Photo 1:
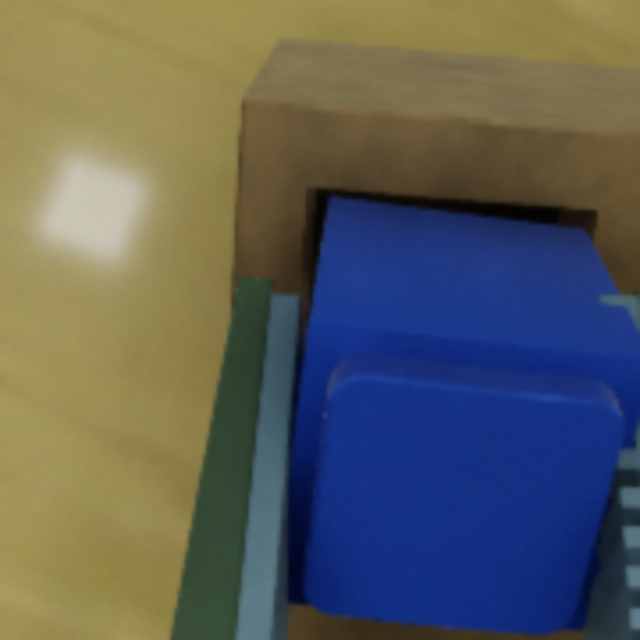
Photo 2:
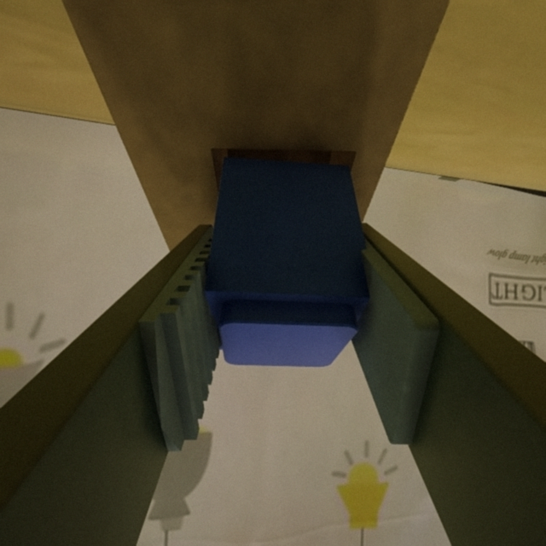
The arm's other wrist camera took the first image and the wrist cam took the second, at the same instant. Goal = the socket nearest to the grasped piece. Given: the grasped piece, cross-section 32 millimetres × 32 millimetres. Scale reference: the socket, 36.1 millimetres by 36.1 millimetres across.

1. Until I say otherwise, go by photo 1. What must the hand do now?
Turn the grasped piece 3.2° counterclockwise, as seen from its tail end. Then guide it straight in.

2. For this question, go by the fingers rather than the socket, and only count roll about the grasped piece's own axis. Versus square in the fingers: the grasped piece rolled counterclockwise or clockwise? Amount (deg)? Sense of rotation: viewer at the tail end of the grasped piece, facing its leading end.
Clockwise, 5.5°
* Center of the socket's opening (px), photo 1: [439, 333]
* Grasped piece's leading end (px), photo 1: [439, 331]
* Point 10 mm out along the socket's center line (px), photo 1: [442, 367]
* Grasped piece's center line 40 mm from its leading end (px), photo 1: [457, 499]
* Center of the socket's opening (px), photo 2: [280, 203]
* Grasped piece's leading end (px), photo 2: [281, 206]
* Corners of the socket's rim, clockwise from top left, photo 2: [210, 148], [356, 151], [330, 242], [226, 241]
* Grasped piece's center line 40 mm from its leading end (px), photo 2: [283, 334]
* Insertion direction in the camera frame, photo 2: [0.00, -0.84, 0.55]
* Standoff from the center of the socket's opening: 0.7 mm
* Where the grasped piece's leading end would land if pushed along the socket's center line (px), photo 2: [281, 205]
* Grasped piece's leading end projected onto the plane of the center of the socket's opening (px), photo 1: [439, 329]
